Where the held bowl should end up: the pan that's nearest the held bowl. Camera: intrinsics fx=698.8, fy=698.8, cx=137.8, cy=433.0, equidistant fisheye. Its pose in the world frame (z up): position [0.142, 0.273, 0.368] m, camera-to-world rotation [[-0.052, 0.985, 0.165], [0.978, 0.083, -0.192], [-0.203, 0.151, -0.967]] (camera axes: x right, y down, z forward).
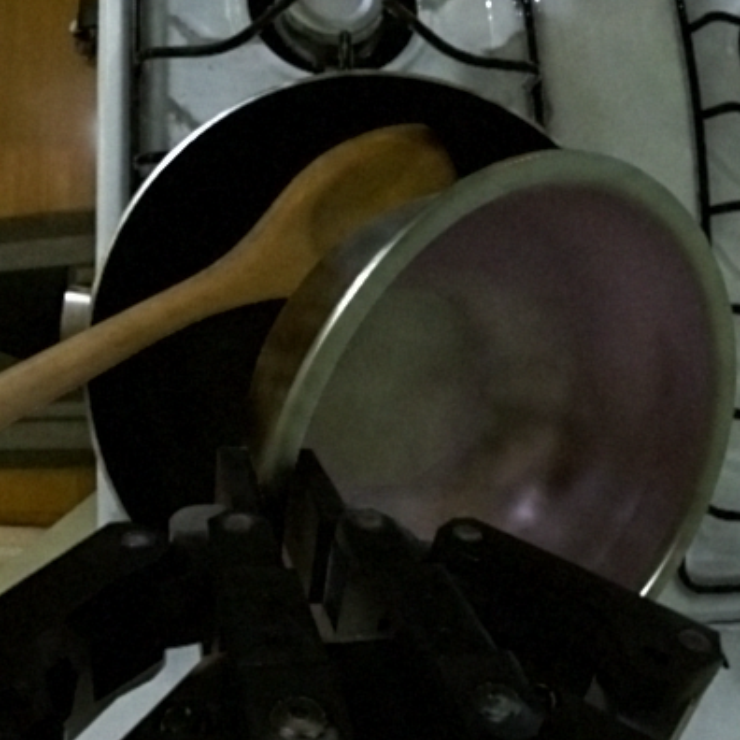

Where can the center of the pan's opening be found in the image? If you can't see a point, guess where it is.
[390, 373]
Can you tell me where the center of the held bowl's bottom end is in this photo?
[397, 390]
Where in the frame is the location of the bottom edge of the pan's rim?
[367, 656]
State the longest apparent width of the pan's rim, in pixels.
579
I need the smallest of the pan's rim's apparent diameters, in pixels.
563
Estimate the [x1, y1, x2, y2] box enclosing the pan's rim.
[91, 76, 656, 655]
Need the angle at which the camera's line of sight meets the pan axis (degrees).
10
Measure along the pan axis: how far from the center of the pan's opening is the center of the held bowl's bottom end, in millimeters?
Unclear when looking along the axis: roughly 22 to 53 mm. A side view would help.
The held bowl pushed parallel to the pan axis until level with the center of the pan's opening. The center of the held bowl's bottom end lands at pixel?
[384, 383]
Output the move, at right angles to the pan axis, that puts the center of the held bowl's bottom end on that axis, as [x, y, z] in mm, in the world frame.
[-4.1, 2.3, 0.0]
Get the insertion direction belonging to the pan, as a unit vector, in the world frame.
[0.00, 0.00, -1.00]
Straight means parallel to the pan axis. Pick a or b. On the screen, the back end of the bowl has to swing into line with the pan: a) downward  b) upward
b
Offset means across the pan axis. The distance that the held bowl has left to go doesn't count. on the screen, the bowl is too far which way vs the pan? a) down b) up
a
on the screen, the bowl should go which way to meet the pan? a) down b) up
b
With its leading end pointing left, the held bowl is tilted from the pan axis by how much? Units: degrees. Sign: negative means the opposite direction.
22
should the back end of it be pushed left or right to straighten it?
left
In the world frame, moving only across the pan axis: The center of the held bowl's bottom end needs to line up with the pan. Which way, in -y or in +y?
+y
